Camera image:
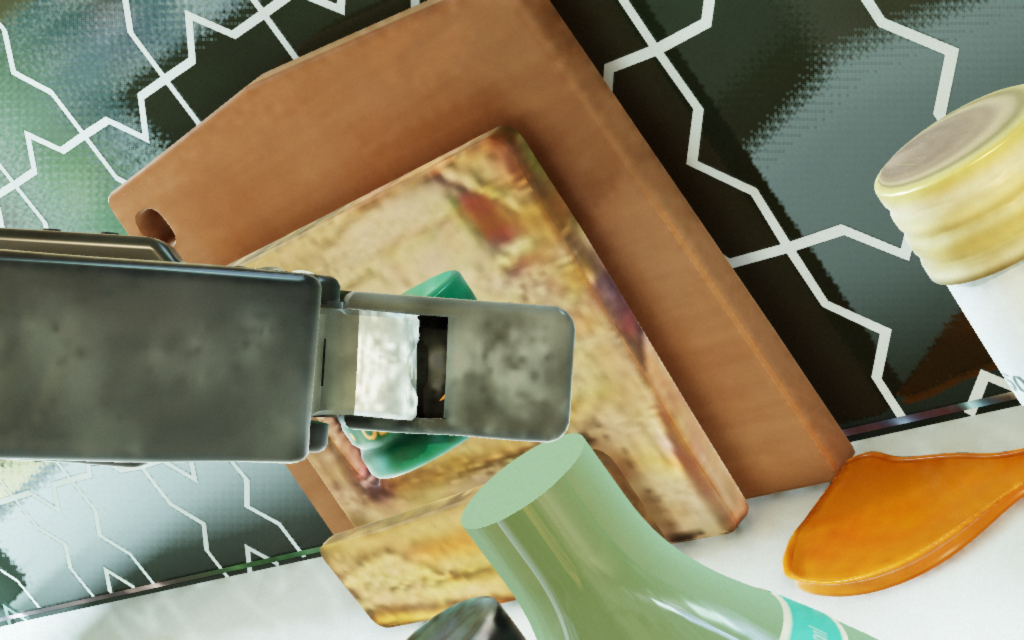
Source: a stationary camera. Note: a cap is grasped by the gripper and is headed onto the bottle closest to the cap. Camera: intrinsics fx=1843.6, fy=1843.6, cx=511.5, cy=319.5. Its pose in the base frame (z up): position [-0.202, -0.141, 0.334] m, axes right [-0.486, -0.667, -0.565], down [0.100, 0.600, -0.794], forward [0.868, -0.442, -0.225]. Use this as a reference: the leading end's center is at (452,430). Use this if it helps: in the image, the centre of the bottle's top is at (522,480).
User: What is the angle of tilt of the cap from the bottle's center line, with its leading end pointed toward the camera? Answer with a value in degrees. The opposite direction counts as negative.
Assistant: 5
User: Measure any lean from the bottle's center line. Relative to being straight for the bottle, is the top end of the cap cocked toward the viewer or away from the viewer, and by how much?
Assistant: Away from the viewer, 5°
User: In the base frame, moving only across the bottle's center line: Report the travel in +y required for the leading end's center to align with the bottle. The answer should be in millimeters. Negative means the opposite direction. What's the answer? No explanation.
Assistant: -0.9
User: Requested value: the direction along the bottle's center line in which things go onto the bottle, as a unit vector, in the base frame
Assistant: [0.00, 0.00, -1.00]
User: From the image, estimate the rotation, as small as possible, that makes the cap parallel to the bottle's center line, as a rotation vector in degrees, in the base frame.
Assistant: [-5, -3, 0]
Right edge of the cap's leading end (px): (528,381)
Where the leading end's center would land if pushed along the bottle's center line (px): (492,485)
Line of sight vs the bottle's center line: 73°
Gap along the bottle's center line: 12.0 mm
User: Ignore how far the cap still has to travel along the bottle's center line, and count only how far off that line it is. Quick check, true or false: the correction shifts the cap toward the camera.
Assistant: True
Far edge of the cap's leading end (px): (443,418)
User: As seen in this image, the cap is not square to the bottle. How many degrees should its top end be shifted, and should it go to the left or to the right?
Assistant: 3 degrees, to the left
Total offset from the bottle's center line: 9.2 mm
